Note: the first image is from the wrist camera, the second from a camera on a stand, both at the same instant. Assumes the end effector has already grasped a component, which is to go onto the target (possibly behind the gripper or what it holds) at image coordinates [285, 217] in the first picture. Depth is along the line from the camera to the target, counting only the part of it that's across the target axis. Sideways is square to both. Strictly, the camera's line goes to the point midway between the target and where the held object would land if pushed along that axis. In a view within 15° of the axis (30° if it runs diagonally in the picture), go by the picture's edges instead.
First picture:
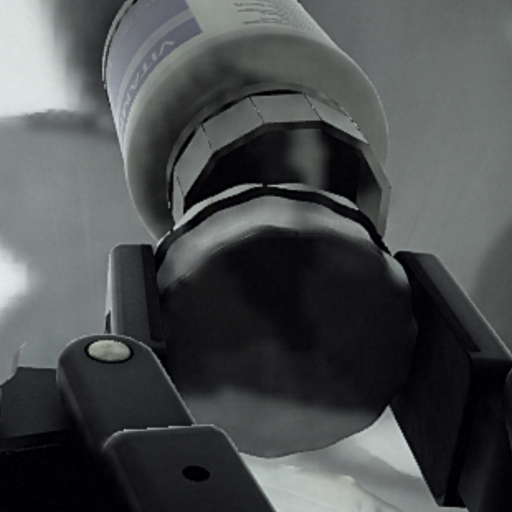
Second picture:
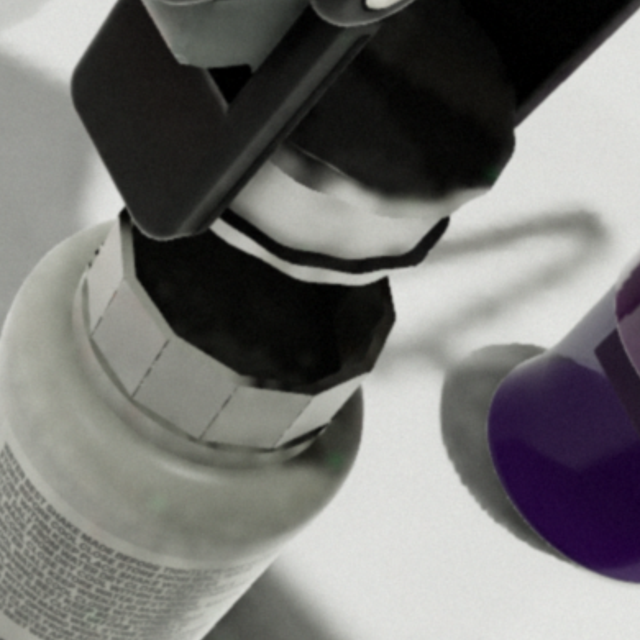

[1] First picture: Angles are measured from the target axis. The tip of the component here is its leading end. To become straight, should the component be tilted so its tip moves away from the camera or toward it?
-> It should be tilted so its tip moves toward the camera.
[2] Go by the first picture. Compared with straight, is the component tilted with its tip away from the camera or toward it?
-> It's tilted with its tip away from the camera.
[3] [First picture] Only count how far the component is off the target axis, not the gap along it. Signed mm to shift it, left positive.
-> -8.2 mm
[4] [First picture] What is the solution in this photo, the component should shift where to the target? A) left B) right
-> B
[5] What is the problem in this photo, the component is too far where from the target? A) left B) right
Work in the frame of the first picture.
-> A
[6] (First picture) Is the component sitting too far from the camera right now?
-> Yes
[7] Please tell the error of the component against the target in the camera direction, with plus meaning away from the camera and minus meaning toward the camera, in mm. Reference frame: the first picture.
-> +5.5 mm
